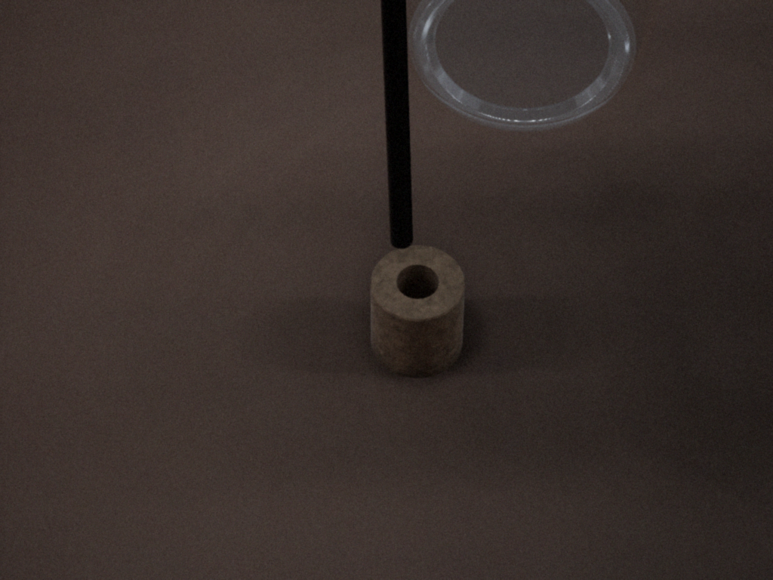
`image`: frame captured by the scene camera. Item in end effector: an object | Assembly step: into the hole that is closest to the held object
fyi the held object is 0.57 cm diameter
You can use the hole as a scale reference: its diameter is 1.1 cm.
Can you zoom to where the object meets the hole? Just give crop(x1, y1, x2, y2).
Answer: crop(320, 170, 470, 320)
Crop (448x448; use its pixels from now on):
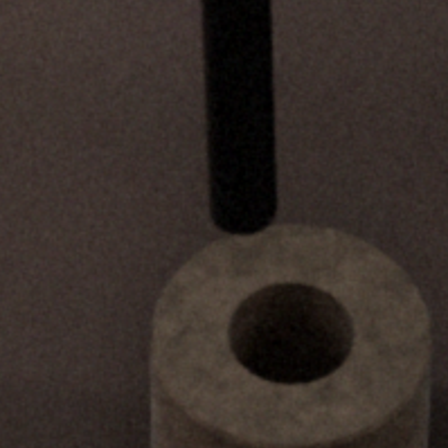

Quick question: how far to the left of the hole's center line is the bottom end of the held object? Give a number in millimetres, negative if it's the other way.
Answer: 4.3

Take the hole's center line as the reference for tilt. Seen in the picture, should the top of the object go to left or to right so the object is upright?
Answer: right

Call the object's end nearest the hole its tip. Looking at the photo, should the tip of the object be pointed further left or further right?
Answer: It should be pointed further left.

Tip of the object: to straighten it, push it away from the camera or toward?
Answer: Away

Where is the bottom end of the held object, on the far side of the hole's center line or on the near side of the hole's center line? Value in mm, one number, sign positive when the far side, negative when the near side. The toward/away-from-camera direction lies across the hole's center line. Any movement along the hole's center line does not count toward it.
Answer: 1.7

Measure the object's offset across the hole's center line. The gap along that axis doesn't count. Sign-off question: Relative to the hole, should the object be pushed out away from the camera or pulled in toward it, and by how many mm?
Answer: In toward the camera, 1.7 mm

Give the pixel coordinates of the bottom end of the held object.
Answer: (243, 209)

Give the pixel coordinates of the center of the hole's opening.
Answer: (291, 333)

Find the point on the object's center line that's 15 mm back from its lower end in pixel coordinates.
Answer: (239, 95)

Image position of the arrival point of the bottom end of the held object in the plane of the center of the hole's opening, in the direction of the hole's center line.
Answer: (242, 317)

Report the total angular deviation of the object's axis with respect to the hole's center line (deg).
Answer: 2.2
